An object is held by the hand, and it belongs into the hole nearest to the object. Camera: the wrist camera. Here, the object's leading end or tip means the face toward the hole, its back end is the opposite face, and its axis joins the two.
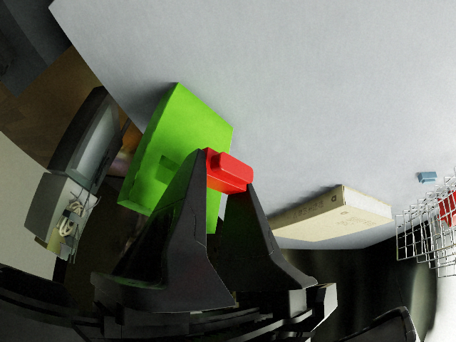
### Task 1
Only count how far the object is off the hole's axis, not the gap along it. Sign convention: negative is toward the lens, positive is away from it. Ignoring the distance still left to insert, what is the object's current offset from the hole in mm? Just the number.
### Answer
7.0

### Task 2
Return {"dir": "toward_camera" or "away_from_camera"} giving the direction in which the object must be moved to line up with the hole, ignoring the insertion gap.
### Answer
{"dir": "toward_camera"}

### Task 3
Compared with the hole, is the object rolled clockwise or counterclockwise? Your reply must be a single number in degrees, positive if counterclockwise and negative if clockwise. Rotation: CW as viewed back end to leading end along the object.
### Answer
+6.9

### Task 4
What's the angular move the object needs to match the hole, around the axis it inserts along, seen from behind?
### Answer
6.9 degrees clockwise

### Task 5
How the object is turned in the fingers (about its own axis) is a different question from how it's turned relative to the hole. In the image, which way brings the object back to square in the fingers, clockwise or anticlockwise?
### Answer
clockwise

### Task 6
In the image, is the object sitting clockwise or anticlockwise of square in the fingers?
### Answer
anticlockwise

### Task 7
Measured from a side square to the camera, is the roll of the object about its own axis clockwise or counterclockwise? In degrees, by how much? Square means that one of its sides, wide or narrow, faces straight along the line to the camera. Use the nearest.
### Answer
Clockwise, 29.8°

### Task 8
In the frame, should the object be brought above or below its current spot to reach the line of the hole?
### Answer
Above

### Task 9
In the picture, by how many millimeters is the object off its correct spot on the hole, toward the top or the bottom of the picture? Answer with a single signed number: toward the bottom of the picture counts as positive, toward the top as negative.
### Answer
+4.0 mm
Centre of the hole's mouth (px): [180, 178]
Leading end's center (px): [209, 176]
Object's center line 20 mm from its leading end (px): [235, 168]
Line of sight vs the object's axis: 43.6°
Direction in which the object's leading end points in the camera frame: [-0.73, 0.20, 0.65]
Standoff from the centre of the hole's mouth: 19.2 mm
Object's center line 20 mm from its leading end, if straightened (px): [235, 168]
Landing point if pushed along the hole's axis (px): [190, 181]
